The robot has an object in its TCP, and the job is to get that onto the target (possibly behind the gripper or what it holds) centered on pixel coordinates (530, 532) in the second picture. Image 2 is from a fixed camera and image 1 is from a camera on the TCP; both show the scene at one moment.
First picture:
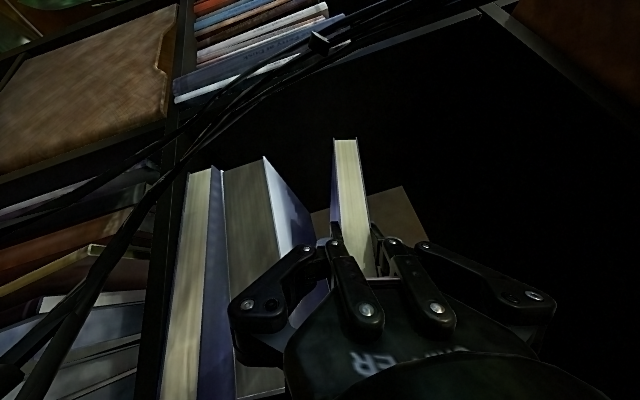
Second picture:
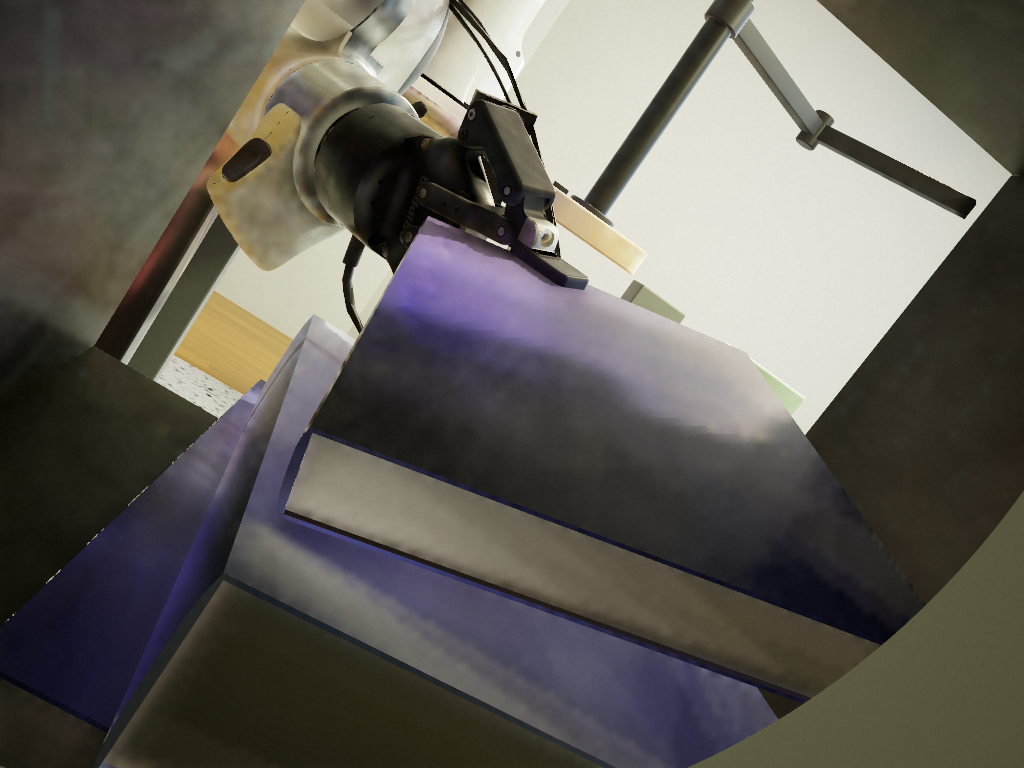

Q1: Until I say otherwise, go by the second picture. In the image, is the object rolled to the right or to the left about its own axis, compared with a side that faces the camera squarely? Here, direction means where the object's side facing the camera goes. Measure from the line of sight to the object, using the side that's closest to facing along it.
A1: right
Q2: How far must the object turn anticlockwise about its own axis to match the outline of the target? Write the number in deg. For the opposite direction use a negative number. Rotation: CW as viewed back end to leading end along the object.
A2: +5.8
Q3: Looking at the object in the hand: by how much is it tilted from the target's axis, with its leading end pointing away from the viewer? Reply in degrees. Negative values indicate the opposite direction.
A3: +12.9
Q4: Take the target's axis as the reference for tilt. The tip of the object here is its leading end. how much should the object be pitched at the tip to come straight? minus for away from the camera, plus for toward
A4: +12.9°
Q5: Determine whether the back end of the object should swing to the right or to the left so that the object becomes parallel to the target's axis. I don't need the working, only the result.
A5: right
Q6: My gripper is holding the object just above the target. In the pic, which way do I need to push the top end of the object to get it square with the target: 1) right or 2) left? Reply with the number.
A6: 1
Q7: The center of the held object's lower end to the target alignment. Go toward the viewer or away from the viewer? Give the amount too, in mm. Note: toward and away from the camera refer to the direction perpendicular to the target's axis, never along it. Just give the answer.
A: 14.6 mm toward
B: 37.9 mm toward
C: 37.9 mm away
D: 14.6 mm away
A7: A
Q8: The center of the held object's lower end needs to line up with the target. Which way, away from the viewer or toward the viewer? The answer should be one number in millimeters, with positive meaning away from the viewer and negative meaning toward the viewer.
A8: -14.6
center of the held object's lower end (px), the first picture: (334,246)
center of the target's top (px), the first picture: (308,254)
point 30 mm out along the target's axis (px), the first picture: (328,248)
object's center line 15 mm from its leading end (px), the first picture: (345,245)
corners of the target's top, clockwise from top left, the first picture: (262,154), (310,213), (335,313), (303,386)
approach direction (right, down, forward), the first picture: [-0.95, 0.30, 0.07]
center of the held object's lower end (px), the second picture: (584,428)
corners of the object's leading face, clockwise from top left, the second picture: (409,262), (720,390), (921,748), (275,515)
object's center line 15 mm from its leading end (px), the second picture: (602,393)
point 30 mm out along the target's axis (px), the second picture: (579,467)
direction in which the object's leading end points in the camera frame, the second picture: [-0.39, 0.85, 0.35]
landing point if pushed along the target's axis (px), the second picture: (522,512)
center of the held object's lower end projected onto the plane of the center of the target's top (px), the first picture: (306,254)
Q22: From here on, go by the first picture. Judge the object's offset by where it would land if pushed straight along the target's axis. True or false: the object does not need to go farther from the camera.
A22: False
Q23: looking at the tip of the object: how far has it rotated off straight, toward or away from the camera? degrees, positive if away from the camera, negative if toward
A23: -6.6°
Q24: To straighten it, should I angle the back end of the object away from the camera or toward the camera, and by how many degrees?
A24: Toward the camera, 6.6 degrees
